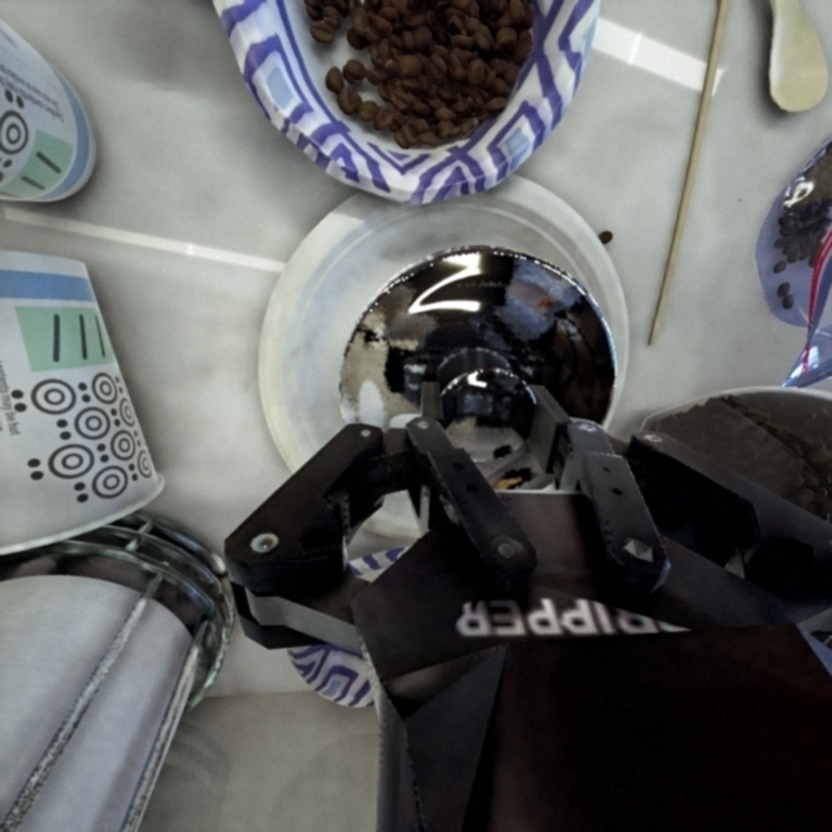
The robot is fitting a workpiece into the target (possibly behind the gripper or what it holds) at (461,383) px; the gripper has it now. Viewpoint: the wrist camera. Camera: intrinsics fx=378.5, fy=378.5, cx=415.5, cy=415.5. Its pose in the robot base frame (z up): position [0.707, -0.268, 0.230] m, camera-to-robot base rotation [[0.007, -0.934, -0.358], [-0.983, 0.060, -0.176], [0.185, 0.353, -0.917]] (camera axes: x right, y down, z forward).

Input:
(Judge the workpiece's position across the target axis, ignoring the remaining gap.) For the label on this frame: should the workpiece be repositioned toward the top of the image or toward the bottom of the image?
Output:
Bottom

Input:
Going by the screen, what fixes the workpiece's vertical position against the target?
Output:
Bring it lower

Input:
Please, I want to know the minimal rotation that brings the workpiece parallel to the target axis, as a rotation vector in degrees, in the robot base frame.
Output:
[10, 3, 0]

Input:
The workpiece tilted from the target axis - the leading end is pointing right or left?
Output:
right

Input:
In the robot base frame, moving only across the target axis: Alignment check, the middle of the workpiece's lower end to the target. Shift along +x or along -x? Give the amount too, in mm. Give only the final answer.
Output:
-x, 8.9 mm

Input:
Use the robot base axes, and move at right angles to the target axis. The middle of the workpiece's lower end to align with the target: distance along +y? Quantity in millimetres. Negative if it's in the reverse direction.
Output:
-5.5

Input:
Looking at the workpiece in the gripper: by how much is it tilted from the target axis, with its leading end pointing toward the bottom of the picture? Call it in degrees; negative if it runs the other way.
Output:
-3

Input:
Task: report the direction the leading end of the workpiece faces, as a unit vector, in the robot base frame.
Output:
[0.05, -0.18, -0.98]

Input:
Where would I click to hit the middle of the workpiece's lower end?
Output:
(471, 385)

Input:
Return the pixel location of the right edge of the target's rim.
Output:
(609, 375)

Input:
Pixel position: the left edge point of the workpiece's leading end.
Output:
(343, 384)

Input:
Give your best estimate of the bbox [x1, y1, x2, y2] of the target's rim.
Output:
[289, 196, 609, 522]

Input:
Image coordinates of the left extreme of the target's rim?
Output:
(288, 393)

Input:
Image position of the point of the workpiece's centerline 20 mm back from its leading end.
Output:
(477, 400)

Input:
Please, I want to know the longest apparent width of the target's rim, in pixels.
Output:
339 px

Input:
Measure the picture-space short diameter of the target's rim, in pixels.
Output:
309 px

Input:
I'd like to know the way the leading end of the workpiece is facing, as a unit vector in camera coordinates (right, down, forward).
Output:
[-0.01, -0.41, 0.91]

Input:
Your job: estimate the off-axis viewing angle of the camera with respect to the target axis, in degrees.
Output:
24°

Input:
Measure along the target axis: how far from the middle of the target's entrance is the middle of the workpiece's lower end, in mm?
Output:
33.5 mm

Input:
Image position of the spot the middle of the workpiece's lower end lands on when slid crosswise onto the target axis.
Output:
(480, 401)

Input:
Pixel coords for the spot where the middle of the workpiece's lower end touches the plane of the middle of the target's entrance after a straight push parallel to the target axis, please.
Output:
(453, 369)
